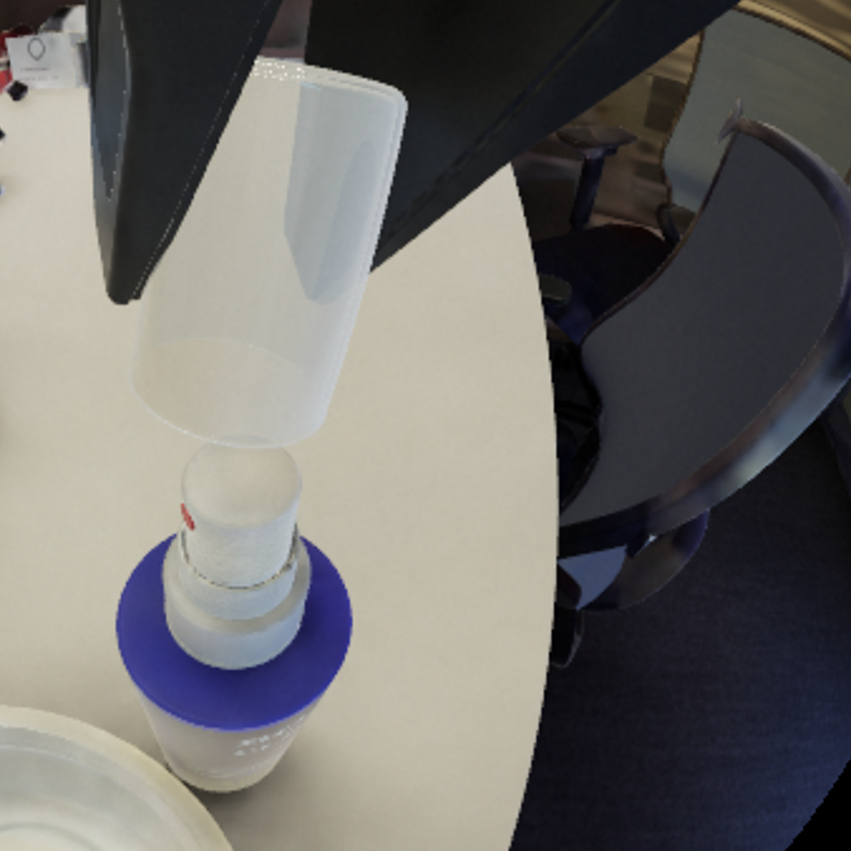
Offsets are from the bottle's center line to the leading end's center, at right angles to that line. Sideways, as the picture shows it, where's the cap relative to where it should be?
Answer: Too far left

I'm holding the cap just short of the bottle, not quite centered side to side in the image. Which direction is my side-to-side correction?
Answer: Rightward.

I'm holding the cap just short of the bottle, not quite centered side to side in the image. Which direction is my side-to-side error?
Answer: Leftward.

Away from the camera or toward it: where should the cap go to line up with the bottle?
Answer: Away from it

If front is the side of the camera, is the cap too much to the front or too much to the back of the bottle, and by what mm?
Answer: Too much to the front, 4 mm.

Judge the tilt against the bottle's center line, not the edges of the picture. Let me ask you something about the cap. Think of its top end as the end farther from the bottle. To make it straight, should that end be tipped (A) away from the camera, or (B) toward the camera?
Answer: B

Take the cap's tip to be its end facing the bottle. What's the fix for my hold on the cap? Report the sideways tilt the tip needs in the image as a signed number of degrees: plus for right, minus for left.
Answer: 11°
